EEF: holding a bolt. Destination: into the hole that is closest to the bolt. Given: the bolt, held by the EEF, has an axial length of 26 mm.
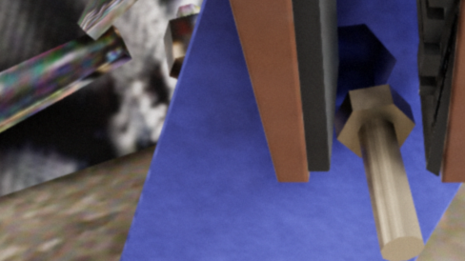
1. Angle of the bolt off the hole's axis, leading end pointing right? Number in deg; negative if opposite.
-3.9
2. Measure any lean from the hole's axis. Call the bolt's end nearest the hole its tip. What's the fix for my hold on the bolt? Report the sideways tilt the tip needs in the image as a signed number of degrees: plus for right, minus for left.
3.9°
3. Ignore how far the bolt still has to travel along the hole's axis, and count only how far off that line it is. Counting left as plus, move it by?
3.7 mm
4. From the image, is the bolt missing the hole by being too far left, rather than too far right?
No
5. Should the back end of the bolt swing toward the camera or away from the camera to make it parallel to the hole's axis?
toward
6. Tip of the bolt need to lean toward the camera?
No
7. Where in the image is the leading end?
(372, 111)
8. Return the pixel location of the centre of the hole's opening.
(345, 66)
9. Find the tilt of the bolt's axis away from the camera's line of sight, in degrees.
45.5
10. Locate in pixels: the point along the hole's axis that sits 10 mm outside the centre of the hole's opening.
(347, 95)
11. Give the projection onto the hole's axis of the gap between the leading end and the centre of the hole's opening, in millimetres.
15.7
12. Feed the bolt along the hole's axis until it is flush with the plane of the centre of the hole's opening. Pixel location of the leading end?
(365, 65)
